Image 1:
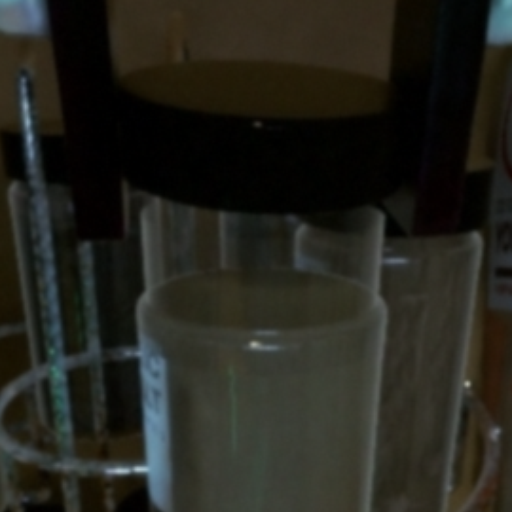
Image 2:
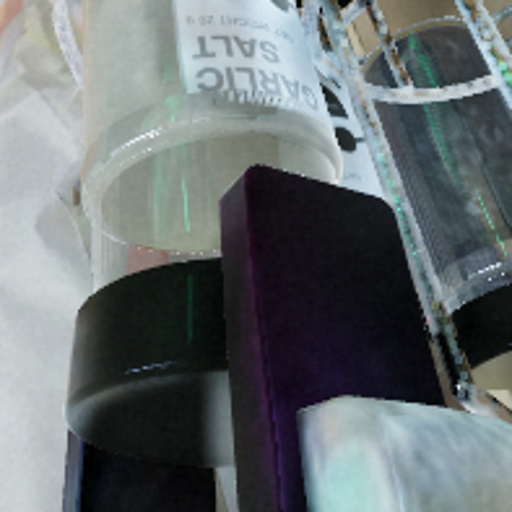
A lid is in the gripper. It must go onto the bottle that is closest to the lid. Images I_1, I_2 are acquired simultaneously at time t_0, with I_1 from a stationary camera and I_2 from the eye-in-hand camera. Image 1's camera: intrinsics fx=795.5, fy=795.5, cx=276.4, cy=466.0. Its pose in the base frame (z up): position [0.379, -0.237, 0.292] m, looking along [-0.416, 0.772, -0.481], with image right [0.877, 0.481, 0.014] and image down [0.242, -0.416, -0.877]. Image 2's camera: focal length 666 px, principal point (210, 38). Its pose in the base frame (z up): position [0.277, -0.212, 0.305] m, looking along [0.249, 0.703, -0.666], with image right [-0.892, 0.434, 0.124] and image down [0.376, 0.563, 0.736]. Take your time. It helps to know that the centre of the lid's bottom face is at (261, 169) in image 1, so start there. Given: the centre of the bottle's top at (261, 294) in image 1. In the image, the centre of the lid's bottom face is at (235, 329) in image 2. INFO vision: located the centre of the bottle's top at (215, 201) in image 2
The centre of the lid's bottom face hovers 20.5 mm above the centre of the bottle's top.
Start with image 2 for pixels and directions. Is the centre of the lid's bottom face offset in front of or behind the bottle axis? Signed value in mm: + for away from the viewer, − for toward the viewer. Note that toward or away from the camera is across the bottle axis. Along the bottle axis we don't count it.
-0.1
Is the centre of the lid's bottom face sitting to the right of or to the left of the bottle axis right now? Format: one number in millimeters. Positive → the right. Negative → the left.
0.2
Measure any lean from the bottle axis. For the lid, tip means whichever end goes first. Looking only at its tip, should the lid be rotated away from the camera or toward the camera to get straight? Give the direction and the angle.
Toward the camera, 2.9°
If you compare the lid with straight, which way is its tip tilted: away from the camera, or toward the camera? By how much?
Away from the camera, 2.9 degrees
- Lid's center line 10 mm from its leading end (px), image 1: (263, 101)
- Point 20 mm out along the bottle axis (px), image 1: (262, 172)
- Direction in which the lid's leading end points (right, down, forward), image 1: [-0.05, 0.81, 0.58]
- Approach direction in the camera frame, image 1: [-0.01, 0.88, 0.48]
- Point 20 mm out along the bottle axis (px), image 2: (233, 326)
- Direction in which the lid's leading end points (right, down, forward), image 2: [0.00, -0.71, 0.70]
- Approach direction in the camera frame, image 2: [-0.12, -0.74, 0.67]
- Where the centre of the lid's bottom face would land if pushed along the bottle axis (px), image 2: (216, 200)
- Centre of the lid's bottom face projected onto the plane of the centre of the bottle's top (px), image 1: (260, 294)
